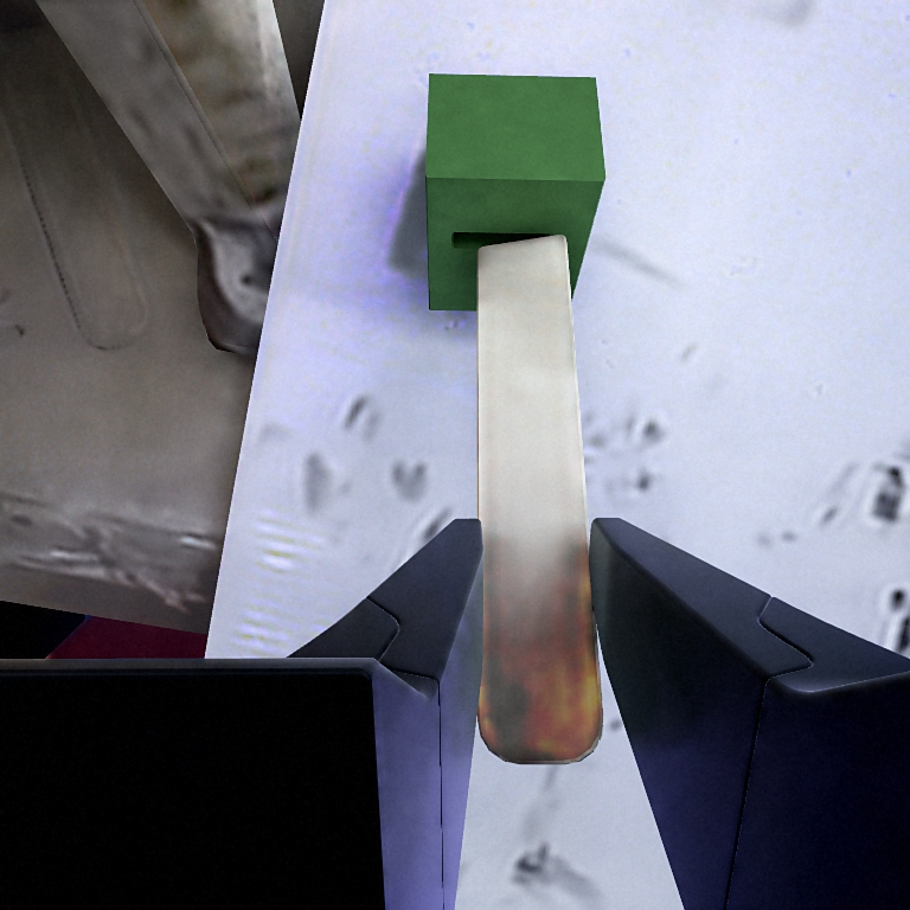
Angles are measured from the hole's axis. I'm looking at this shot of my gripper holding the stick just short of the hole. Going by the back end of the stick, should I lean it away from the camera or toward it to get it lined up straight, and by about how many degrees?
Away from the camera, 3°

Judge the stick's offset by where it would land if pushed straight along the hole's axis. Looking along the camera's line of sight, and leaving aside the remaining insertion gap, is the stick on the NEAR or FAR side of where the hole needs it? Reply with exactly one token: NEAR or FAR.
NEAR

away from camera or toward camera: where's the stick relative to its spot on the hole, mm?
toward camera, 2.1 mm

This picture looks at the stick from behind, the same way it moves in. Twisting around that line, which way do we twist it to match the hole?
Clockwise.

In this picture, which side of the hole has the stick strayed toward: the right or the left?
It has strayed toward the right.

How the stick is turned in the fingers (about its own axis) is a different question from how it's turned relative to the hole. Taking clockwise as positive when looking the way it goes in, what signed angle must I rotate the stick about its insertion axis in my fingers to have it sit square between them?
13°

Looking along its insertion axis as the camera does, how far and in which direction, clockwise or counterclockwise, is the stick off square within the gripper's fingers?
It's 13° counterclockwise off square in the fingers.

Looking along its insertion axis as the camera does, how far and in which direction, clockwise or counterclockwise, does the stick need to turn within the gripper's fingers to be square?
It needs to turn 13° clockwise in the fingers.
